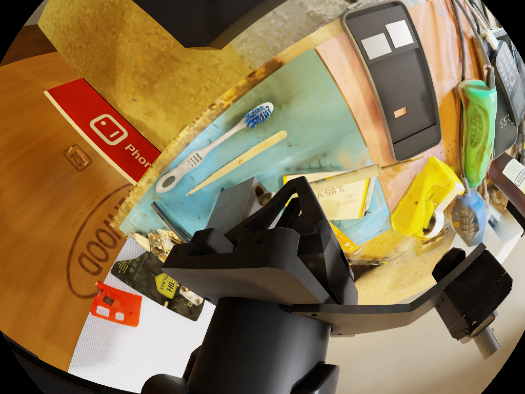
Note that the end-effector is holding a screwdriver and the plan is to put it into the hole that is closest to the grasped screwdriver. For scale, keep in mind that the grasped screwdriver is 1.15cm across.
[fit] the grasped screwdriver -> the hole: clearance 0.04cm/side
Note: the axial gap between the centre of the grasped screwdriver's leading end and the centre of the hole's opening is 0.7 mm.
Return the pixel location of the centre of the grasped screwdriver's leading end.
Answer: (261, 201)
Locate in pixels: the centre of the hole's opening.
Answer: (259, 192)
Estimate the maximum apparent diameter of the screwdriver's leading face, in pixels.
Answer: 11
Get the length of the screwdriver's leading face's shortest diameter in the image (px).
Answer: 6
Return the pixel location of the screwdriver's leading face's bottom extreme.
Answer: (263, 206)
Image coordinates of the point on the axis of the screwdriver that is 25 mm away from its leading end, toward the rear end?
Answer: (286, 194)
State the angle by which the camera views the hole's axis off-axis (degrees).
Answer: 57
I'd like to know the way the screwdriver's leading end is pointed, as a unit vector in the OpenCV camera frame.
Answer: [-0.80, 0.22, 0.56]
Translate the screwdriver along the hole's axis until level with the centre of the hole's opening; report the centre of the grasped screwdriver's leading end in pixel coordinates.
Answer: (260, 201)
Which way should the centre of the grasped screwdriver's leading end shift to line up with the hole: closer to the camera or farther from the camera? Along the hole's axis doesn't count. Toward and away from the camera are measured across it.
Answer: farther
